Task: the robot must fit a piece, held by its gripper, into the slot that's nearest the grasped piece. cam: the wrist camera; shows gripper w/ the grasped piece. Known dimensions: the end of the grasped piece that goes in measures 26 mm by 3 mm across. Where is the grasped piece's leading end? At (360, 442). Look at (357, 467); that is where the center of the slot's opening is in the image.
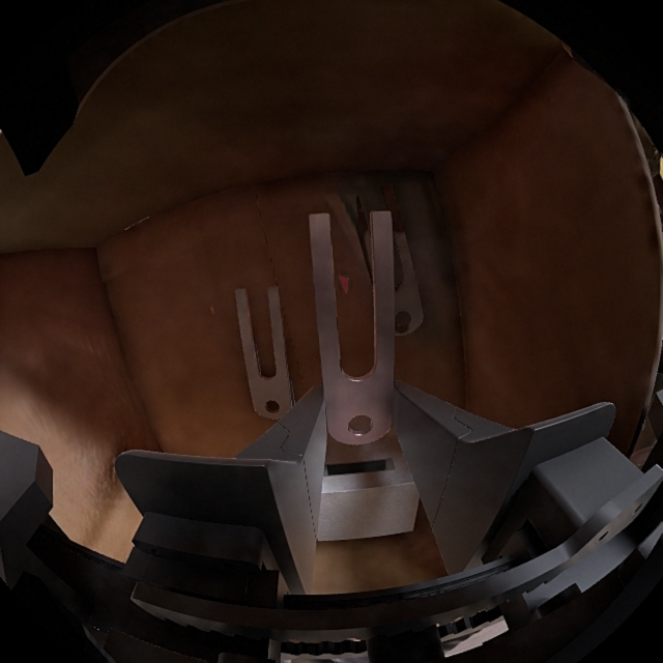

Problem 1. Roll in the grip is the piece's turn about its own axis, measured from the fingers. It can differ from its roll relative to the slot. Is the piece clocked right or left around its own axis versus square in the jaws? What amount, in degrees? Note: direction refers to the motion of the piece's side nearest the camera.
0.3° right

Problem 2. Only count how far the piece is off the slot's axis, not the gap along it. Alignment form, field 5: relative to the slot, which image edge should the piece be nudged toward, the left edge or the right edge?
Left edge

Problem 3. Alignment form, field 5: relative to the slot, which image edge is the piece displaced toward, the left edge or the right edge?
Right edge

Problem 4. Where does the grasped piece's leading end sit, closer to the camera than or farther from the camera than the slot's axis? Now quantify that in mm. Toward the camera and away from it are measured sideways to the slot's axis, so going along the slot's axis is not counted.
13.4 mm closer

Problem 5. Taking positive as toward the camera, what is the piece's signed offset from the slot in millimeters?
+13.4 mm

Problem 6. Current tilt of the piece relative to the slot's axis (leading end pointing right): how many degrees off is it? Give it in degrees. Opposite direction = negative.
-0.6

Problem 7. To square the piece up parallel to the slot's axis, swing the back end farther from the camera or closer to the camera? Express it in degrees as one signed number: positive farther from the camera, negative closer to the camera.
+0.6

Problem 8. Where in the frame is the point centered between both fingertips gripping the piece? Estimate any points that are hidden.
(352, 396)

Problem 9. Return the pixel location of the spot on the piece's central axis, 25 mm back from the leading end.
(358, 390)

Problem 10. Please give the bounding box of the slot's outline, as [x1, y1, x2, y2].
[326, 459, 388, 475]

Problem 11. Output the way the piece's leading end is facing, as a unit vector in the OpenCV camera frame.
[0.07, 0.95, 0.29]

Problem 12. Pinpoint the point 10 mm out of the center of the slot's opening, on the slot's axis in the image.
(356, 453)

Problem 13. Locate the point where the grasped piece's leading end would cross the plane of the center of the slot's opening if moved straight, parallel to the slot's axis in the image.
(361, 486)

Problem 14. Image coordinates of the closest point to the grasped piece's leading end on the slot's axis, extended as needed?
(355, 424)

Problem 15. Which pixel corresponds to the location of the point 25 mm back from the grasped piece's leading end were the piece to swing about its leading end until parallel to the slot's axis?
(358, 389)
